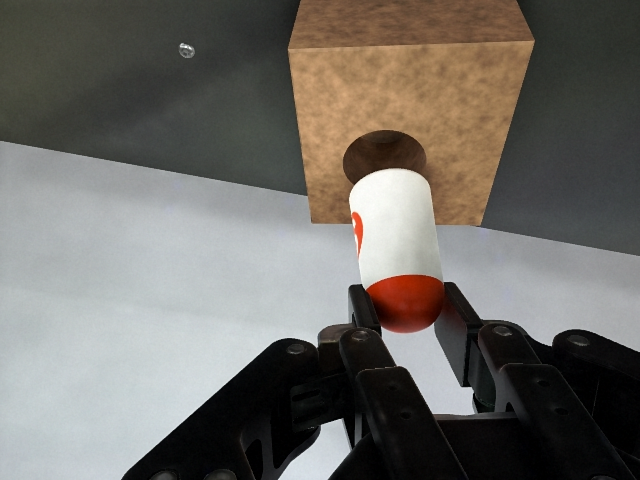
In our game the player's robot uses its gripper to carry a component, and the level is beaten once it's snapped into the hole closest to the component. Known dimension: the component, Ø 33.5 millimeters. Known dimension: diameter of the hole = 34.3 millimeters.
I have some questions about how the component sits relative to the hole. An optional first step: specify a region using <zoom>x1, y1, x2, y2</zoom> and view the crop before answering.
<zoom>300, 70, 620, 390</zoom>
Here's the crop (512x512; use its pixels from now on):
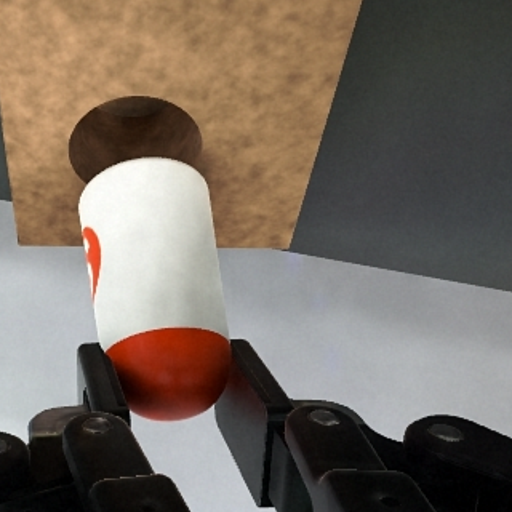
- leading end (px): (141, 194)
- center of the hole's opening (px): (134, 151)
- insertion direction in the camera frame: [0.09, -0.77, 0.64]
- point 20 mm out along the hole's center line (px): (135, 205)
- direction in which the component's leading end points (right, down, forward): [-0.04, -0.85, 0.52]
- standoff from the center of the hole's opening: 7 mm
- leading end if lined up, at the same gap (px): (134, 168)
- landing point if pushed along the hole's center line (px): (141, 176)

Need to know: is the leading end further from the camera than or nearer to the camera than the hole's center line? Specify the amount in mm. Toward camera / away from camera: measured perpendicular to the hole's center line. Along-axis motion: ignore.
further, 9 mm

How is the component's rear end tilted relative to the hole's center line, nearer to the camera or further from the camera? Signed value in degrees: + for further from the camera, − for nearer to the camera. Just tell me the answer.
9

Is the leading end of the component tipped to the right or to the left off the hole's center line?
left

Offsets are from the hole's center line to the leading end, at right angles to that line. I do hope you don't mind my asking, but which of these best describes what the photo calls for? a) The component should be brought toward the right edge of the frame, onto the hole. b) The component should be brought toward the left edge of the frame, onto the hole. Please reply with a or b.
b
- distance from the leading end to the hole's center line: 9 mm
